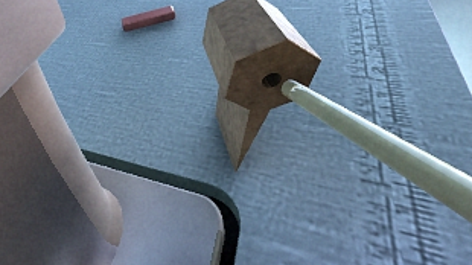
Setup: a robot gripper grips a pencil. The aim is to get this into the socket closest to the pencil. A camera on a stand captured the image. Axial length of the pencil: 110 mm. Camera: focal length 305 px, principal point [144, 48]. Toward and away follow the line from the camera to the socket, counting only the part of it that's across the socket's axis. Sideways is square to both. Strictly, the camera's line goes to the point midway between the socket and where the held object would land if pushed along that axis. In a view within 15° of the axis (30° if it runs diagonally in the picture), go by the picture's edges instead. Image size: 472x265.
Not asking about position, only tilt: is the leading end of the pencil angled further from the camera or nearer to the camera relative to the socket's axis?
Further
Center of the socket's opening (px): [271, 80]
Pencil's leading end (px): [290, 88]
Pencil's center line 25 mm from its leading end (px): [326, 110]
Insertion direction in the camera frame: [-0.07, -0.59, 0.81]
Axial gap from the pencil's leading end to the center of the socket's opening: 8.1 mm
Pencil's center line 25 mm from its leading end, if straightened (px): [322, 137]
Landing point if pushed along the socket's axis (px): [281, 75]
